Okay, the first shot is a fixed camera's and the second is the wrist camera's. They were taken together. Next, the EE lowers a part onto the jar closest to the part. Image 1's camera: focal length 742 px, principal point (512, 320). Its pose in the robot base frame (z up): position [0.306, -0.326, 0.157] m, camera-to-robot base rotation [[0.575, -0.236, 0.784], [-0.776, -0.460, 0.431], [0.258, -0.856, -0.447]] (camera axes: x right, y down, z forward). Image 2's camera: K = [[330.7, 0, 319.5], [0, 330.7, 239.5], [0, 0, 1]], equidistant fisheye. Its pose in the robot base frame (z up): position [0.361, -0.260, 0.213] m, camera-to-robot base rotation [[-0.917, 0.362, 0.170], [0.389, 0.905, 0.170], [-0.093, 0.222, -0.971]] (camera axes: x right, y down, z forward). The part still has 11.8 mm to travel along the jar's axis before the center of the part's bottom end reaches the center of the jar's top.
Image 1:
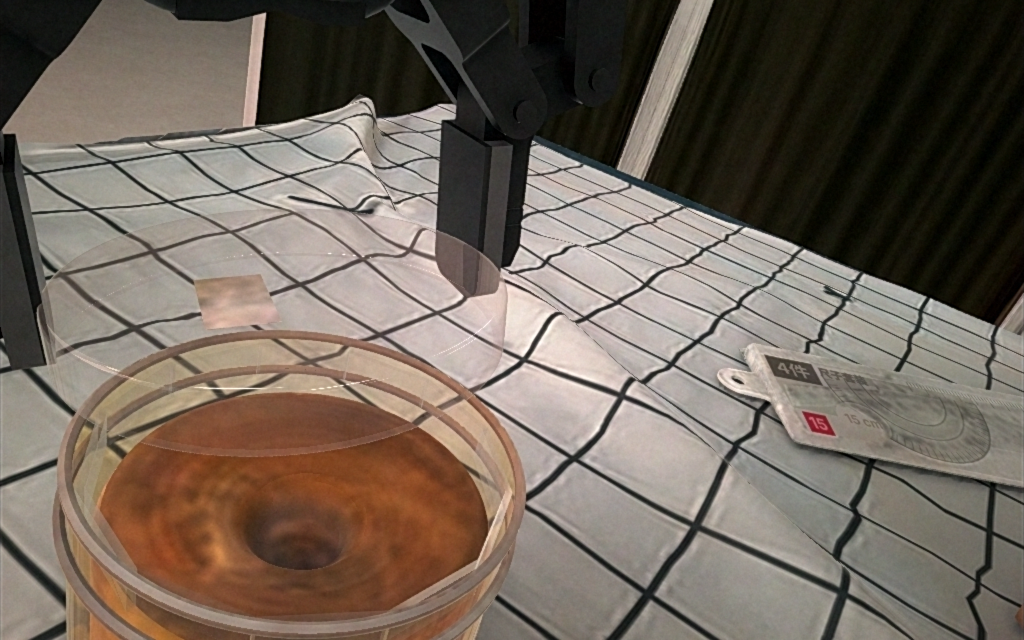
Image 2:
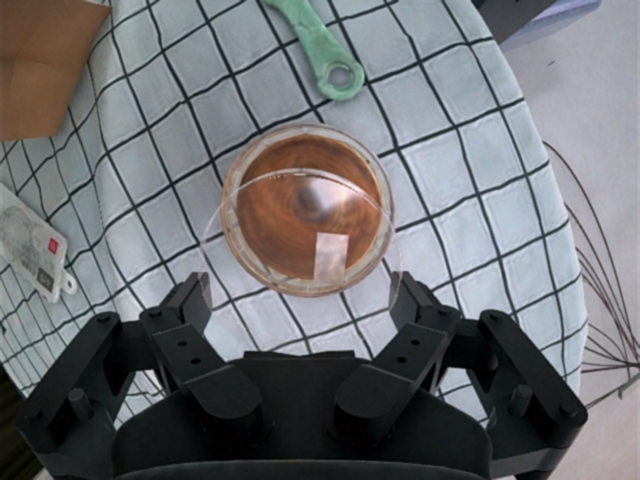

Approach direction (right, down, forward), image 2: [0.09, -0.22, 0.97]

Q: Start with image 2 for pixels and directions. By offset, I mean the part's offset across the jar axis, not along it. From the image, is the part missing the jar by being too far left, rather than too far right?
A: Yes

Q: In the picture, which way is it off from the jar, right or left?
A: left
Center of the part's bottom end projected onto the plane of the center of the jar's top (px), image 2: (303, 259)
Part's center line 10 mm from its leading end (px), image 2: (299, 276)
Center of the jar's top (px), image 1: (314, 443)

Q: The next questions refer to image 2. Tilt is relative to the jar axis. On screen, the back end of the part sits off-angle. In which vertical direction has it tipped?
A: Down

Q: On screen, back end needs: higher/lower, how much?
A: Higher, 7°
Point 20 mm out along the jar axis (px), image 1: (330, 355)
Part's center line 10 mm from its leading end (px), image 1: (291, 284)
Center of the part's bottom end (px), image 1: (293, 329)
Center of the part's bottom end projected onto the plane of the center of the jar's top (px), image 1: (286, 377)
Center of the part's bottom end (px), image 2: (300, 266)
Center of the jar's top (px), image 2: (304, 213)

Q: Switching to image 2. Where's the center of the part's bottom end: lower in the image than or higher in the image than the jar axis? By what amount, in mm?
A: 22 mm lower

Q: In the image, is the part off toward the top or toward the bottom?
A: Bottom
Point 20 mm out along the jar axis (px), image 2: (298, 220)

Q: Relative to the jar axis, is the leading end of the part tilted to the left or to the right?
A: Left

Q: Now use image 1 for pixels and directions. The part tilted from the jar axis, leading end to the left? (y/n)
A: No
